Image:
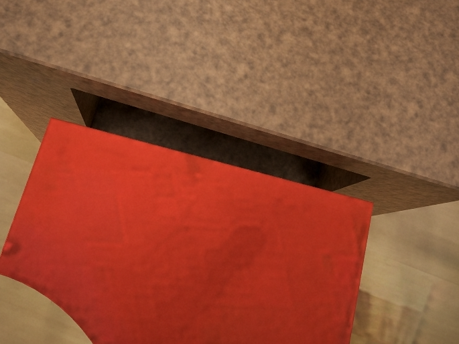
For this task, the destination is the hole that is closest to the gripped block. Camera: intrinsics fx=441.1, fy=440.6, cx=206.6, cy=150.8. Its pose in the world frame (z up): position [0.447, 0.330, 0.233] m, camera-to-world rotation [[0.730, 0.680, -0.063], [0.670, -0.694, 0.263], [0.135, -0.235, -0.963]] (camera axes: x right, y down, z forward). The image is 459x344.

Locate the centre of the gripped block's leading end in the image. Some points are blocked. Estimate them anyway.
[207, 173]
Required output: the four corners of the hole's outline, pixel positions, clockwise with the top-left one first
[69, 87], [372, 177], [313, 198], [88, 132]
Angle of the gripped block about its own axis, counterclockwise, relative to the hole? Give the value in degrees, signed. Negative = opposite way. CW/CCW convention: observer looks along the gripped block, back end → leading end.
+6
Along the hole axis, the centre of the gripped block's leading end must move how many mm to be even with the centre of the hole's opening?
8.2 mm
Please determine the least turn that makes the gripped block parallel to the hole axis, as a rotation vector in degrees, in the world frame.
[-1, -1, 0]
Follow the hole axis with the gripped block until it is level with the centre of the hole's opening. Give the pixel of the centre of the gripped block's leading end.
[215, 144]
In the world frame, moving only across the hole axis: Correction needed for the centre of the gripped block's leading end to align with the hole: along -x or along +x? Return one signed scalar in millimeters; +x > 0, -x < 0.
+0.4
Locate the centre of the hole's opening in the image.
[212, 152]
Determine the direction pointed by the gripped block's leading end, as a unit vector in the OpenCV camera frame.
[0.25, -0.94, 0.24]
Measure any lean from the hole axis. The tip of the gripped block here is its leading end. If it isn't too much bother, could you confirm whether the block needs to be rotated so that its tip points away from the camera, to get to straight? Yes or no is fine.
Yes
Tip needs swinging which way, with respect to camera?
Away from the camera.
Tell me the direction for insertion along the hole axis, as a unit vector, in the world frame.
[-0.46, 0.89, 0.00]
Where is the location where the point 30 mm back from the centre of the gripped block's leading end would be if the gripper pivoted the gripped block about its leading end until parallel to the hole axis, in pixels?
[175, 291]
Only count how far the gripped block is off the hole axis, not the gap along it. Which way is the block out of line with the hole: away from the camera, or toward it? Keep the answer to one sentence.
It is out of line toward the camera.
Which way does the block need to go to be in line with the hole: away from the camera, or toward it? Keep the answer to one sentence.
It needs to go away from the camera.
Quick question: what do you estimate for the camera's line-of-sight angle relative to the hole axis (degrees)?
75°
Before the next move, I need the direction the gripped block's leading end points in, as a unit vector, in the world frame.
[-0.47, 0.88, 0.03]
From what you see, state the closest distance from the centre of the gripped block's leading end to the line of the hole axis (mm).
8.4 mm
